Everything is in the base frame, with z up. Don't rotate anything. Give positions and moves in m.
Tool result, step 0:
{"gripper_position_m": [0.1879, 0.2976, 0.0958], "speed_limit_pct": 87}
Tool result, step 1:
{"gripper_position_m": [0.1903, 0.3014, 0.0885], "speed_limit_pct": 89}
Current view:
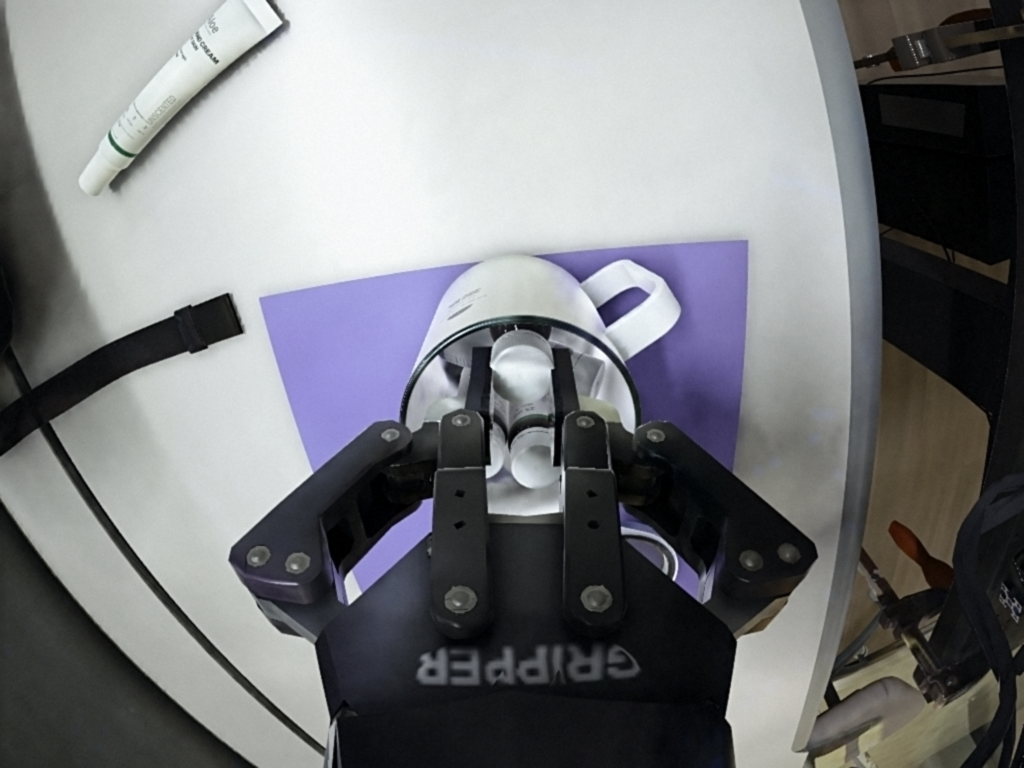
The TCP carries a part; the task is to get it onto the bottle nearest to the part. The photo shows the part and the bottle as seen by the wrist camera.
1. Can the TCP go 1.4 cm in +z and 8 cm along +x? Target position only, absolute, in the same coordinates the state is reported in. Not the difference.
[0.2703, 0.3014, 0.1025]
